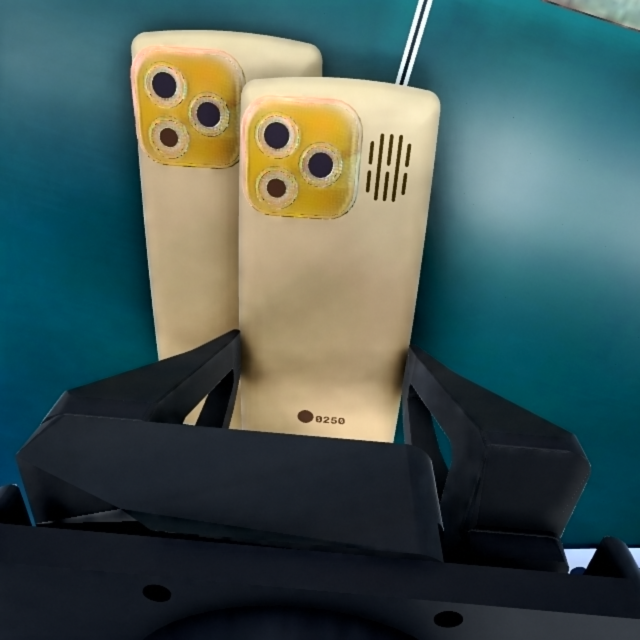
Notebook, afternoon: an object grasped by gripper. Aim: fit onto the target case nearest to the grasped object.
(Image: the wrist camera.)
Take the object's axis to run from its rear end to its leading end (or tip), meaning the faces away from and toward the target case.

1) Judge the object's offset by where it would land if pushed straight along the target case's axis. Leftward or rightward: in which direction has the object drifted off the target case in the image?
Rightward
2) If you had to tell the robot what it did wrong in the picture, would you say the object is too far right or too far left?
I'd say it's too far right.
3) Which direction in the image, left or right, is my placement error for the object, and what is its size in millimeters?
Right, 33.6 mm
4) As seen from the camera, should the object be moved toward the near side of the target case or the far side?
near
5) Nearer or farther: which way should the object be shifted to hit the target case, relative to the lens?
Nearer
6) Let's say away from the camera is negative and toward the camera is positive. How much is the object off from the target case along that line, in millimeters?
-2.4 mm
